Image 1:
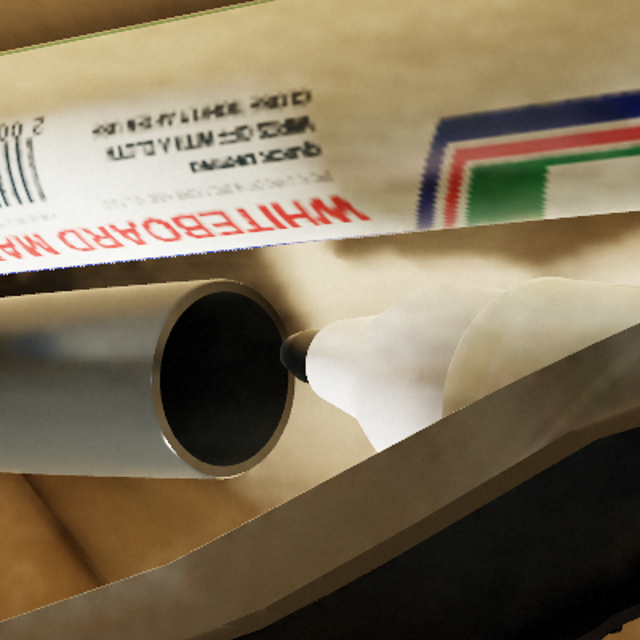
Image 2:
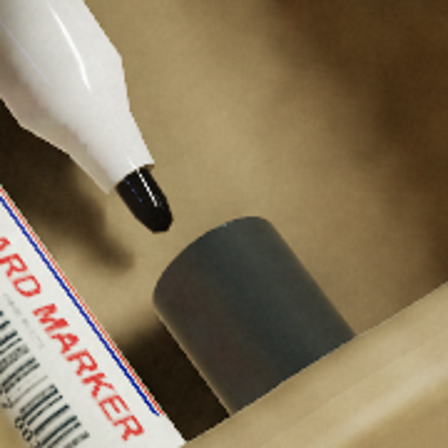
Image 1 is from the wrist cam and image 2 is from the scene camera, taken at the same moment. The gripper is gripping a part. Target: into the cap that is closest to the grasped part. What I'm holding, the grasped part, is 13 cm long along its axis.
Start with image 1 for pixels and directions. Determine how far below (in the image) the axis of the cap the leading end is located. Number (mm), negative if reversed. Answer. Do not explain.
-1.8
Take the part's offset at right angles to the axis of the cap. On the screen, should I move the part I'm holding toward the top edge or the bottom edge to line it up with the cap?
bottom
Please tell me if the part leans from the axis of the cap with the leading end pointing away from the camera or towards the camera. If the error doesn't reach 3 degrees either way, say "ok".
away
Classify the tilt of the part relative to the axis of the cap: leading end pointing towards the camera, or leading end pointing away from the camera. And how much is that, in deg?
13 degrees away
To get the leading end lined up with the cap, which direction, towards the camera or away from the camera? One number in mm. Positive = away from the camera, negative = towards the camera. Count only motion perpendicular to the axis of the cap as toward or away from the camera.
-0.2
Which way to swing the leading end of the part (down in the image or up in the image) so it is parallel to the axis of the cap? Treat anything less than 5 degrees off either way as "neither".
down
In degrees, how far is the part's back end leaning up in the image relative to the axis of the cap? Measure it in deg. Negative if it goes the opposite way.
-7
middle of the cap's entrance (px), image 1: (226, 377)
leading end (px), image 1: (289, 351)
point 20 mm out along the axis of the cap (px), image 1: (430, 371)
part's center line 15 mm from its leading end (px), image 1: (413, 374)
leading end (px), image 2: (167, 232)
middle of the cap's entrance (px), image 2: (212, 267)
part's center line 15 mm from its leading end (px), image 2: (84, 111)
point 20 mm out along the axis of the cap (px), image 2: (106, 125)
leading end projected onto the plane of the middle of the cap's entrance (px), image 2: (202, 279)
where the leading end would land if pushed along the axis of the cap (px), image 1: (227, 354)
